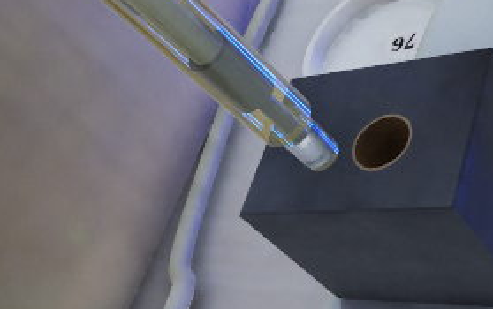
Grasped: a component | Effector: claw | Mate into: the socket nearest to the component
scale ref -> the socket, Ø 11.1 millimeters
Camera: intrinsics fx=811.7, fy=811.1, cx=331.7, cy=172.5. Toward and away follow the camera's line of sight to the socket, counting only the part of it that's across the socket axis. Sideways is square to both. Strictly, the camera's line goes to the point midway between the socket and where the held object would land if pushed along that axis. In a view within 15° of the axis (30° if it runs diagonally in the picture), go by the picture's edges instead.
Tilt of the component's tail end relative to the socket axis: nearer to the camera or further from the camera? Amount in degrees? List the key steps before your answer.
If it were straight, the component would be seen about 50° from end-on
It's seen about 48° from end-on
Its tail end leans 50 - 48 = 2° nearer to the camera, so its lower end points further from the camera
Answer: Nearer, 2°
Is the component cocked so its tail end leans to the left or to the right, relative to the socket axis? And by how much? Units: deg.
Left, 2°
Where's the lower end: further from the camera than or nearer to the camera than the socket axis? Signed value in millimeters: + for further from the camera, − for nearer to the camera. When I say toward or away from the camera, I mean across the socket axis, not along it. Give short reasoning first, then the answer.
Lower end at (323, 155), socket at (381, 141)
Gap along the axis ≈ 8.5 mm
Pushed straight in, it lands at (348, 181)
Its miss has a component of 7.4 px nearer to the camera
Scale that way ≈ 3.82 px/mm
Offset = 7.4 / 3.82 = 1.9 mm
Answer: -1.9
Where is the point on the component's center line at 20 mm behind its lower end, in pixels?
(251, 90)
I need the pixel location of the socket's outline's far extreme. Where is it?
(367, 127)
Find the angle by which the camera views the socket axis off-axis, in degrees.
48°
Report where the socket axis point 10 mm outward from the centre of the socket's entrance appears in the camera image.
(353, 109)
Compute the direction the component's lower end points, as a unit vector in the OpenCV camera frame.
[0.54, 0.49, 0.69]
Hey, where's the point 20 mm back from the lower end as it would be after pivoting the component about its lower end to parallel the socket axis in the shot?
(254, 84)
